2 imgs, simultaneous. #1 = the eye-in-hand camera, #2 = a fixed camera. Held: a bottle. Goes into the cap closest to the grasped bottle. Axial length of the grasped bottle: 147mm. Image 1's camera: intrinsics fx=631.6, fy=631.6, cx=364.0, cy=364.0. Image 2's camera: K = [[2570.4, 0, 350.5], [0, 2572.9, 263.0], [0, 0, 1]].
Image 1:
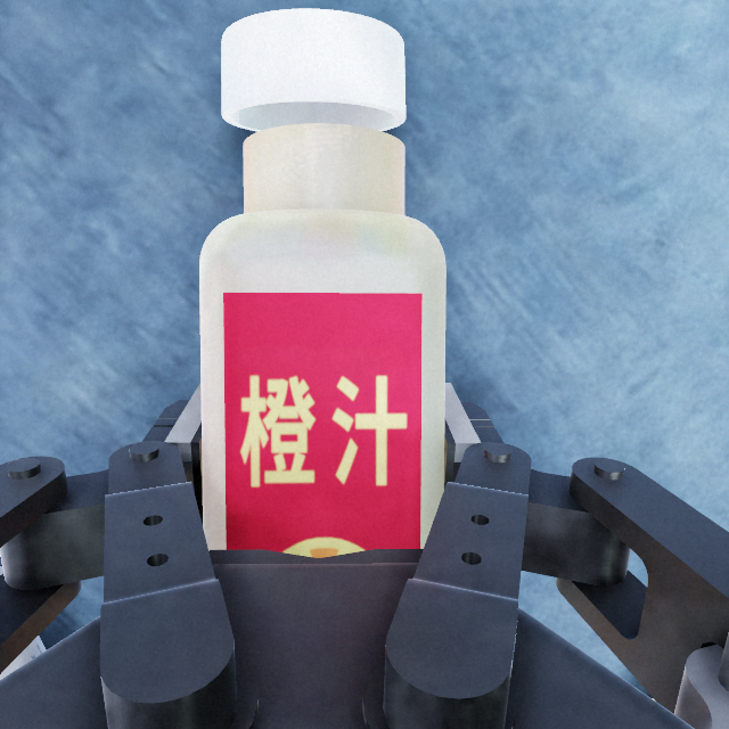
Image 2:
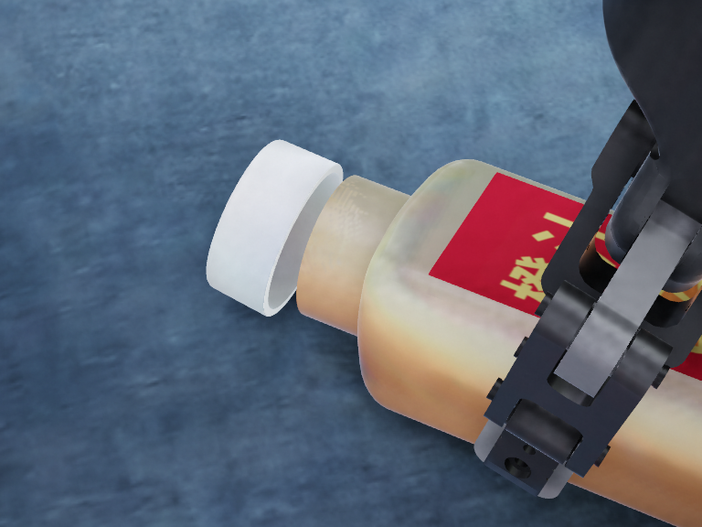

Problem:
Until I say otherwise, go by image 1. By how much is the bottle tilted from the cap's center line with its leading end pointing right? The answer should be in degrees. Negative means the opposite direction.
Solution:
0.5
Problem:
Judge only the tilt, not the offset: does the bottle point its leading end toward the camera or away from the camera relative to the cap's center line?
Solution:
away
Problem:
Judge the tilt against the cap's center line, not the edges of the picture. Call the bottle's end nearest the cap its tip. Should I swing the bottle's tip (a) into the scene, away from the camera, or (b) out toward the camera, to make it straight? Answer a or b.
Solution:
b
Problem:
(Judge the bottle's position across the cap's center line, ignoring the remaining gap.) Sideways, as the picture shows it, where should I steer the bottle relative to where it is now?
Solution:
Further left
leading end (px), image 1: [324, 149]
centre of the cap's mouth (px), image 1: [314, 120]
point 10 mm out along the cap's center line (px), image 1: [315, 168]
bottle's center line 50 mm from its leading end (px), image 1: [325, 377]
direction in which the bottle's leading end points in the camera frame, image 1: [0.00, -1.00, -0.06]
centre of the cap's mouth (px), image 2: [304, 240]
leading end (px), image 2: [330, 245]
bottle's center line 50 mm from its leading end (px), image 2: [525, 320]
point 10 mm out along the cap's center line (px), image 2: [341, 258]
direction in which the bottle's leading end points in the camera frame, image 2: [-0.89, -0.35, 0.29]
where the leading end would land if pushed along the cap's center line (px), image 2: [308, 234]
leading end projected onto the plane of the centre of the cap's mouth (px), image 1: [324, 120]
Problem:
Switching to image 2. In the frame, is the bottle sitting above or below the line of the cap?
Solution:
Above
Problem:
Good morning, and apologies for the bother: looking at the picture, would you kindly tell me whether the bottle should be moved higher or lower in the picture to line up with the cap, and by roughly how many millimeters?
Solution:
Lower, by 2 mm
